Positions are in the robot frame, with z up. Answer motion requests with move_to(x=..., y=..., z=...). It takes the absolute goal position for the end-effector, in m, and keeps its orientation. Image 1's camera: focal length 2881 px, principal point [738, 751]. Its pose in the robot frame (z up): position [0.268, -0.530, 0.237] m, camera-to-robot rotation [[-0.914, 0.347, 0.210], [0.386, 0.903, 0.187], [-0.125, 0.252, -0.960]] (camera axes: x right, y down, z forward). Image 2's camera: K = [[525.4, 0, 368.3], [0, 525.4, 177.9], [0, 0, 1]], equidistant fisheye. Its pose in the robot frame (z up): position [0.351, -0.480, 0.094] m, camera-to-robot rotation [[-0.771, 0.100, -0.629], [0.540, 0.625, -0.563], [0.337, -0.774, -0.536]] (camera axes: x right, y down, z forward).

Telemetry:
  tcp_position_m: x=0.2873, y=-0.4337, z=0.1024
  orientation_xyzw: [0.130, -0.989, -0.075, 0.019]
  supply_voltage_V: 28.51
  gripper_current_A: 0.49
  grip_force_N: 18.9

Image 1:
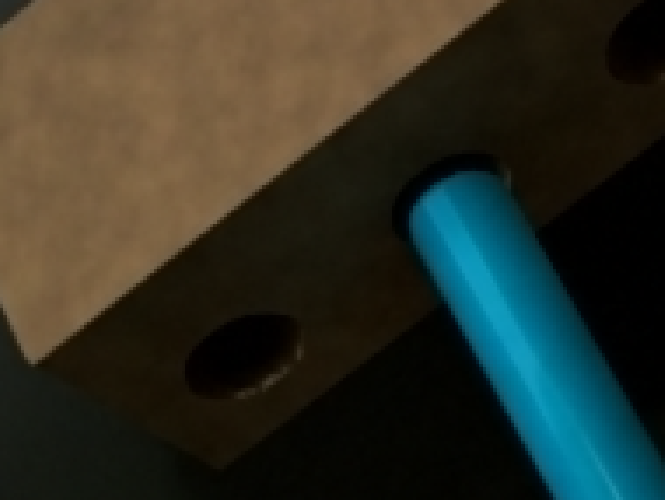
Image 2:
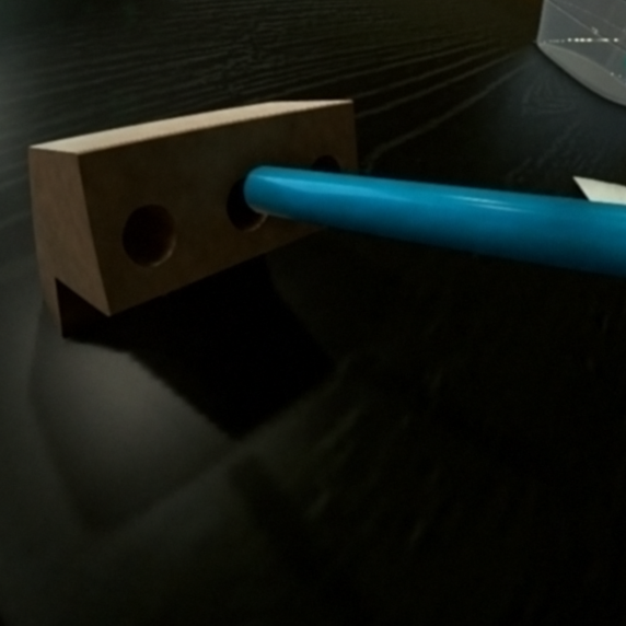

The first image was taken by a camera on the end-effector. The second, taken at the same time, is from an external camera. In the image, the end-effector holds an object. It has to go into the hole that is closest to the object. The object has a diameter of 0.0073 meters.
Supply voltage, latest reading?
28.51 V
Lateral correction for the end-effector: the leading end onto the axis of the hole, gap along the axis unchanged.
move_to(x=0.2877, y=-0.4322, z=0.1002)
